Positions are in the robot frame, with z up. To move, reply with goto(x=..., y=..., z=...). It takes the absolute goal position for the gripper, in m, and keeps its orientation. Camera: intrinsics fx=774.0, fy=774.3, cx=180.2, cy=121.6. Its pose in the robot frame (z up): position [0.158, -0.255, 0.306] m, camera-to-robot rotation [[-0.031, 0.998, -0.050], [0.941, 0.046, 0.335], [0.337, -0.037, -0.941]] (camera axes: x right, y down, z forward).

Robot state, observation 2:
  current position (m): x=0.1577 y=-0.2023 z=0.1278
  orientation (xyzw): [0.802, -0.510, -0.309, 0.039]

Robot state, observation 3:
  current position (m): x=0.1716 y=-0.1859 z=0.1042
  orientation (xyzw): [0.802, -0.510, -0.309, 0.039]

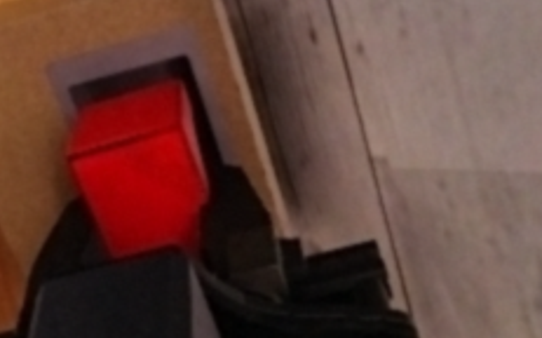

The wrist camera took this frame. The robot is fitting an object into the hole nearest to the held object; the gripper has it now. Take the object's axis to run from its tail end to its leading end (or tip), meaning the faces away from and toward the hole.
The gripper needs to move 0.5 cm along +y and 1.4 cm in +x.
goto(x=0.1856, y=-0.1809, z=0.1042)
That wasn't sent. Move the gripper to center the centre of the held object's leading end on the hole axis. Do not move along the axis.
goto(x=0.1689, y=-0.1870, z=0.1054)
